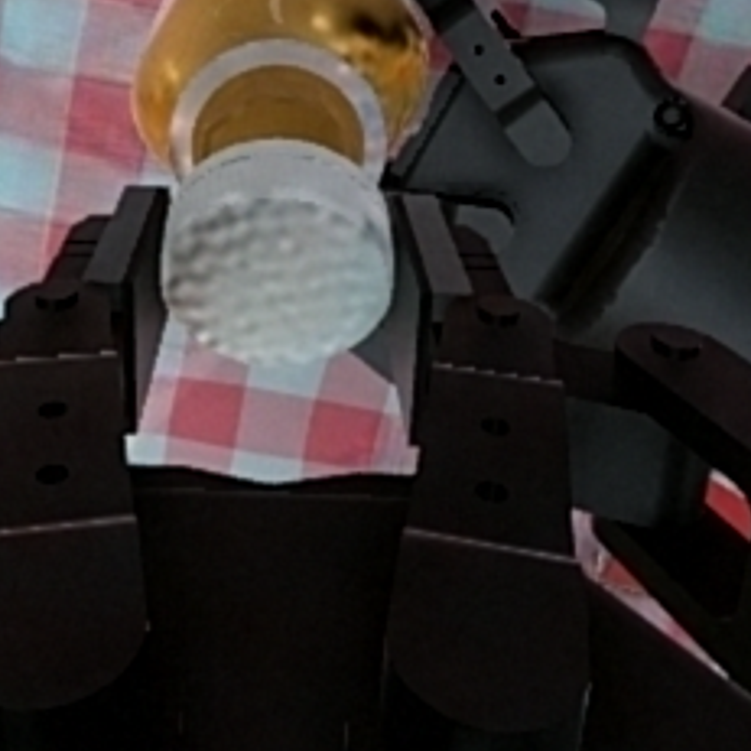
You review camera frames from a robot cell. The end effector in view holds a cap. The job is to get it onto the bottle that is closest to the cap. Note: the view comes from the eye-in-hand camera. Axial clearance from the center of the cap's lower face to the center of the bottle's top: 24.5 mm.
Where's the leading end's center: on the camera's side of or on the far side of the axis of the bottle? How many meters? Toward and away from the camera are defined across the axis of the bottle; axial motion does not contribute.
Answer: far side, 0.0003 m

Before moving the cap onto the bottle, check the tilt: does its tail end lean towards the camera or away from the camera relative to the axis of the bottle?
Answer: away

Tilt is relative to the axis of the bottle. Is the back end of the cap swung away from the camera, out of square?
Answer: Yes

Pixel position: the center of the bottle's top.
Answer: (277, 169)

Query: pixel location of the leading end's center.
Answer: (277, 231)

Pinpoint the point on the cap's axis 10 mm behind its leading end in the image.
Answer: (276, 272)

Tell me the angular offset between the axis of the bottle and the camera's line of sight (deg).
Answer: 23°

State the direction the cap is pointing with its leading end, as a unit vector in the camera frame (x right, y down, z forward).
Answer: [0.04, -0.55, 0.84]

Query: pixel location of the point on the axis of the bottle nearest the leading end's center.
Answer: (276, 229)

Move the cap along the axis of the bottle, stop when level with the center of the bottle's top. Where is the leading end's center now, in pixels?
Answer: (278, 170)
